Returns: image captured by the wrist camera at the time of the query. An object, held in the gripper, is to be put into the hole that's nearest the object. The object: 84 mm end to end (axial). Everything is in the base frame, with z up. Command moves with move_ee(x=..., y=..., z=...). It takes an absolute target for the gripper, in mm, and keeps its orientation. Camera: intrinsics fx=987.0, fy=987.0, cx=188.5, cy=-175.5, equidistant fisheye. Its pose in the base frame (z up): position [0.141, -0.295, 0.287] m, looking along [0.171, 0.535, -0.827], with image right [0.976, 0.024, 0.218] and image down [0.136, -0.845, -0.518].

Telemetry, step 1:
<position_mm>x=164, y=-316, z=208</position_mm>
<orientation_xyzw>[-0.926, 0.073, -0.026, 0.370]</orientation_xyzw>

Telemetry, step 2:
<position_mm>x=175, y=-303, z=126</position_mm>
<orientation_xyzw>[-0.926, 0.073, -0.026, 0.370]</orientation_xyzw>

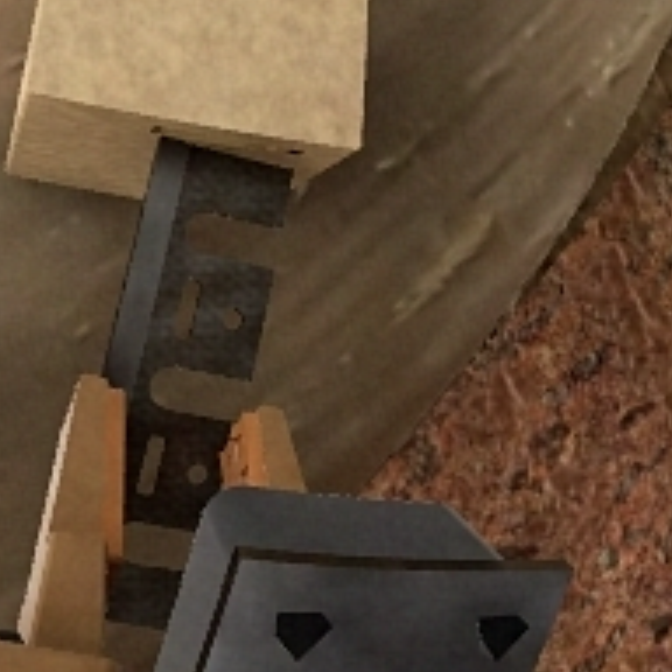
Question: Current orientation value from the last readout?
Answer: [-0.926, 0.073, -0.026, 0.370]
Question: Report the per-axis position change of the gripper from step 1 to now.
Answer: x=11, y=13, z=-82
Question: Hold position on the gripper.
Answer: move_ee(x=175, y=-303, z=126)
